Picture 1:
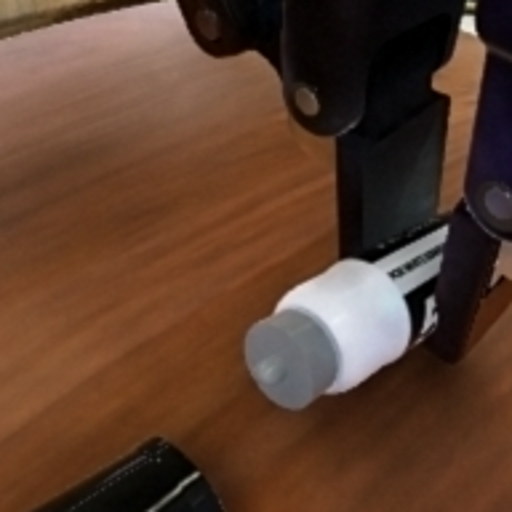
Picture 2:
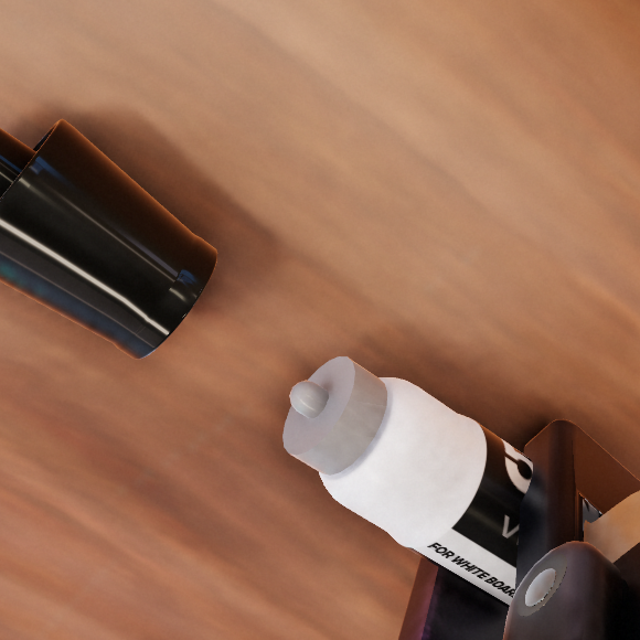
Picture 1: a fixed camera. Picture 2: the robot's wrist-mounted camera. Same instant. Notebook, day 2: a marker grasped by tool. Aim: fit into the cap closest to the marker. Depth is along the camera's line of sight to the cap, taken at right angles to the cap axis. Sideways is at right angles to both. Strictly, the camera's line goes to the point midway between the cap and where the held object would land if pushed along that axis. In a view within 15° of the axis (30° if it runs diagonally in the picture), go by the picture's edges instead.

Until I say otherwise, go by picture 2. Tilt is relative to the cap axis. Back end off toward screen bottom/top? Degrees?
Toward screen top, 2°
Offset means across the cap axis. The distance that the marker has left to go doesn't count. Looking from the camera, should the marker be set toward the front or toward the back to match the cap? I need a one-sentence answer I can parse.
It should be set toward the back.
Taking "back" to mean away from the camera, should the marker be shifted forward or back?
back
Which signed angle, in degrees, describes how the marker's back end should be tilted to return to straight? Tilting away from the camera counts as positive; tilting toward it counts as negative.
-3°
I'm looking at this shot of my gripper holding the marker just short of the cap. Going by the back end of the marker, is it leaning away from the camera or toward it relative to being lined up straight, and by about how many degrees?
Away from the camera, 3°
